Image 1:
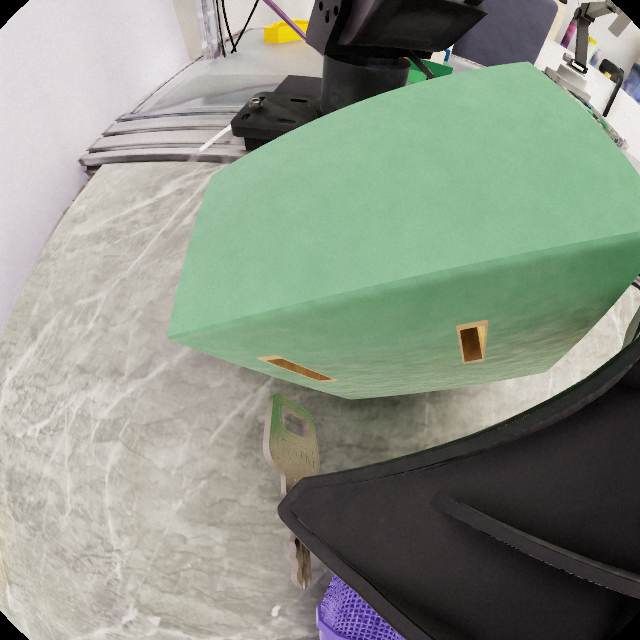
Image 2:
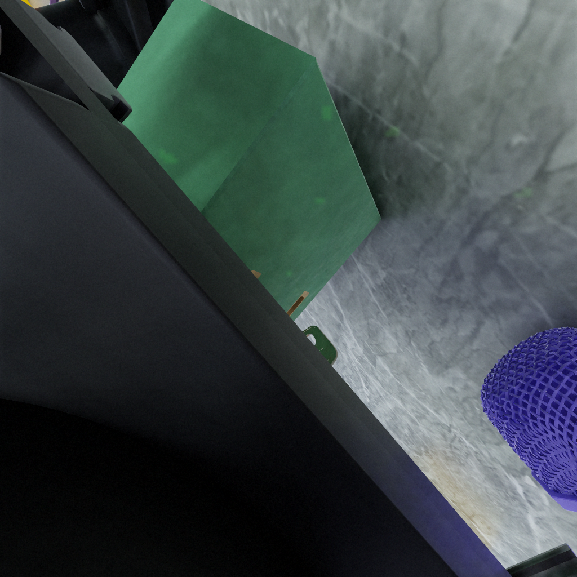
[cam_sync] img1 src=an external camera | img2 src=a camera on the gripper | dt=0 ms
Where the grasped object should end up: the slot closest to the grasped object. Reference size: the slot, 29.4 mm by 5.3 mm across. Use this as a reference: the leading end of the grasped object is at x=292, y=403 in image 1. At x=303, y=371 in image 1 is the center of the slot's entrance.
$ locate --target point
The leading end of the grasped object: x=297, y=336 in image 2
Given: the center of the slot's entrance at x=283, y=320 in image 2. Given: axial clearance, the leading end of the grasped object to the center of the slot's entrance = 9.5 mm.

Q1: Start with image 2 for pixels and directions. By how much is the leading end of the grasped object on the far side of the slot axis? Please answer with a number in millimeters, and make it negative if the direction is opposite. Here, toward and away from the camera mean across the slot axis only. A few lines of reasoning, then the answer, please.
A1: Image 2: leading end at x=297, y=336, slot at x=283, y=320
Image 1: leading end at x=292, y=403, slot at x=303, y=371
Let g be the gap along the axis, d the offset away from image 2's camera, and s the offset to the right in image 2
s ≈ -0.5 mm
In image 2 it looks 9.9 mm out along the axis: 0.94 g + 0.35 d = 9.9
In image 1 it looks -2.8 mm across the axis (right is positive): -0.96 d + 0.29 s = -2.8
Solving: g = 9.5 mm, d = 2.8 mm
=> 2.8
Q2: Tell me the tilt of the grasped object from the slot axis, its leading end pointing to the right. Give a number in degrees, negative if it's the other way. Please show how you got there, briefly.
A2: Leading end at x=297, y=336
10 mm back along its center line: x=306, y=354
If it were straight, that would be at x=311, y=351
The difference has a component of 5.7 px to the left
At about 2.21 px/mm, that's 5.7 / 2.21 = 2.6 mm
Its back end leans asin(2.6 / 10) = 15° that way, so its leading end points to the right
=> 15
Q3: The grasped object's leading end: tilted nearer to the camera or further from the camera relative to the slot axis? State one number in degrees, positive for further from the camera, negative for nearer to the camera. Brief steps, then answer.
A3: Leading end at x=297, y=336
10 mm back along its center line: x=306, y=354
If it were straight, that would be at x=311, y=351
The difference has a component of 0.7 px nearer to the camera
At about 0.5 px/mm, that's 0.7 / 0.5 = 1.4 mm
Its back end leans asin(1.4 / 10) = 8° that way, so its leading end points further from the camera
=> 8
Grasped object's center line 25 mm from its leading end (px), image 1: x=296, y=490
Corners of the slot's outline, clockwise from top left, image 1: x=264, y=360, x=281, y=358, x=333, y=379, x=319, y=380
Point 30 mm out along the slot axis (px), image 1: x=301, y=474
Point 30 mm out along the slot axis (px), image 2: x=328, y=366
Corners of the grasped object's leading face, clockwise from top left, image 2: x=279, y=348, x=313, y=322, x=315, y=323, x=281, y=349
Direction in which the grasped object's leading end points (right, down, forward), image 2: [-0.42, -0.74, 0.53]
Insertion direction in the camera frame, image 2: [-0.66, -0.63, 0.40]
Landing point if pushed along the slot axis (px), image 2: x=283, y=322
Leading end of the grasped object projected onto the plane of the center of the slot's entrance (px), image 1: x=293, y=371
